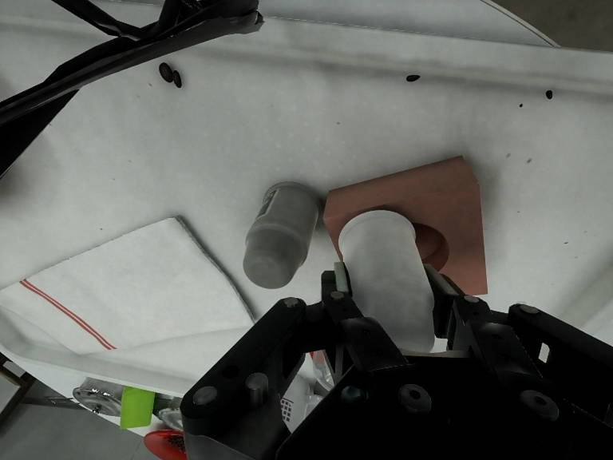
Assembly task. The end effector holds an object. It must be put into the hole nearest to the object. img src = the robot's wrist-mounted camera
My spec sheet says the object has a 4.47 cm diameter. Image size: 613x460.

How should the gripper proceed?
Tilt the object's rear end 6.2 degrees left and 3.0 degrees towards the camera, pivoting on its leading end. Shift the object 17.1 mm right and 17.1 mm away from the camera. Then slide it straight in.
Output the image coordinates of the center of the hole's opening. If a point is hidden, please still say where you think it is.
[406, 254]
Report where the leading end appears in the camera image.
[375, 239]
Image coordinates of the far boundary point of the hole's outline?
[408, 282]
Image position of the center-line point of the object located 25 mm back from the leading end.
[382, 269]
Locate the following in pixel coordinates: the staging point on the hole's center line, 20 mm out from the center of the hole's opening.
[410, 277]
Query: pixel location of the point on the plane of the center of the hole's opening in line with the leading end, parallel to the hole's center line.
[375, 235]
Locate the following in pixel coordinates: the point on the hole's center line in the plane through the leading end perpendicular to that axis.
[407, 258]
